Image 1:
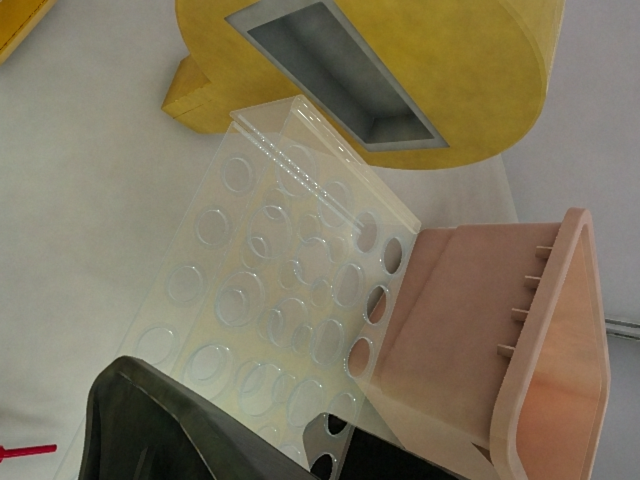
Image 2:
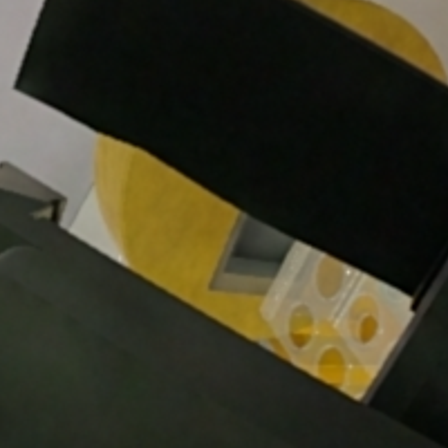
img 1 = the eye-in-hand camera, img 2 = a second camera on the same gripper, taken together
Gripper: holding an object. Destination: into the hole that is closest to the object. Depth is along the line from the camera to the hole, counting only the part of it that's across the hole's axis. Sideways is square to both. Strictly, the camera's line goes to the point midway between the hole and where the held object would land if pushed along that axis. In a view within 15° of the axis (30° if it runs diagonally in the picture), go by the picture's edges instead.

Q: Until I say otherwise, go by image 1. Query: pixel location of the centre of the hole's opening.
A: (349, 89)
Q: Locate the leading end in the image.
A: (334, 171)
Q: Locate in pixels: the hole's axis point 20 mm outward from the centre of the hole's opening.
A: (333, 138)
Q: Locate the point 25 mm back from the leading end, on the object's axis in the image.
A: (309, 235)
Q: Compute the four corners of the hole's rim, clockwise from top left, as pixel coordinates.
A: (245, 30), (321, 0), (435, 138), (366, 144)
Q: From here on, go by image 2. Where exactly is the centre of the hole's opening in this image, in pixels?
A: (305, 184)
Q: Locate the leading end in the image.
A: (353, 219)
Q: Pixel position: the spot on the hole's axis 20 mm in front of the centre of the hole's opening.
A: (336, 211)
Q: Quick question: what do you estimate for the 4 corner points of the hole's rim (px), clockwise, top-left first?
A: (314, 69), (390, 100), (300, 282), (222, 272)
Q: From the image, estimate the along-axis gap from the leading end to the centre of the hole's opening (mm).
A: 31.6
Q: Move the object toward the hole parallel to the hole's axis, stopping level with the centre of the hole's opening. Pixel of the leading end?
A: (302, 175)
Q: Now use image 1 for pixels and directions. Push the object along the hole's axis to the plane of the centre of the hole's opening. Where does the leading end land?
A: (359, 93)
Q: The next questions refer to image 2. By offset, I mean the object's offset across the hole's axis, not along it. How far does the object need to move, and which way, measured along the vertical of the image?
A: 1.5 mm toward the bottom
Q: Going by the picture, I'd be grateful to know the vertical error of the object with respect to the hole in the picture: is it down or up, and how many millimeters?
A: Up, 1.5 mm
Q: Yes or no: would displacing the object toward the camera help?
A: No
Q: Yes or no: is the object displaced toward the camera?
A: Yes
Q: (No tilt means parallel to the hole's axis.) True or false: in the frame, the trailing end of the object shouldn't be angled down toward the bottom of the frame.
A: True
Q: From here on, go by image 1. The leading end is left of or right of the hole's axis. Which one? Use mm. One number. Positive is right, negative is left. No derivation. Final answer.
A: 4.0
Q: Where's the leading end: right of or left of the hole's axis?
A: Right
